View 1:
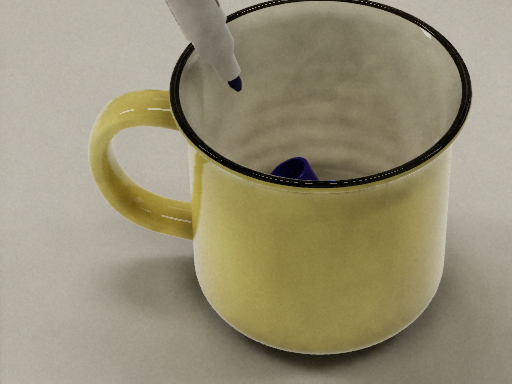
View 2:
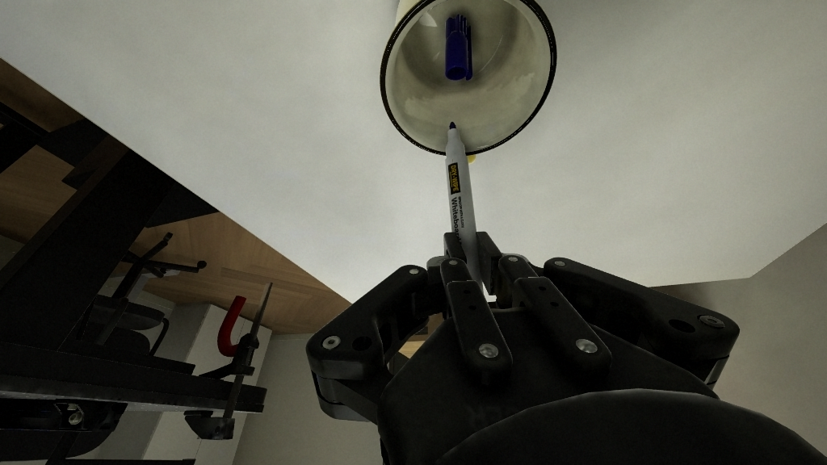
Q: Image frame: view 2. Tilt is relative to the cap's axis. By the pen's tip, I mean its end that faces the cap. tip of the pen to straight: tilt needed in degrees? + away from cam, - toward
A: -8°
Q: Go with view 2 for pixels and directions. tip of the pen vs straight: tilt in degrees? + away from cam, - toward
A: +8°
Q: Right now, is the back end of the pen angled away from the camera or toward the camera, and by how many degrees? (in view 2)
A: Toward the camera, 8 degrees
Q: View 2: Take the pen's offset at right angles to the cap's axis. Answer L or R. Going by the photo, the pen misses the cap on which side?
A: L
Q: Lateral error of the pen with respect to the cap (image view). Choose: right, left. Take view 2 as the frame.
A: Left
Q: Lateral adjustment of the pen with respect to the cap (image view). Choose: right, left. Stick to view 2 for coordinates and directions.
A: Right
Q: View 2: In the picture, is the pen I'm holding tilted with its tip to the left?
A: Yes
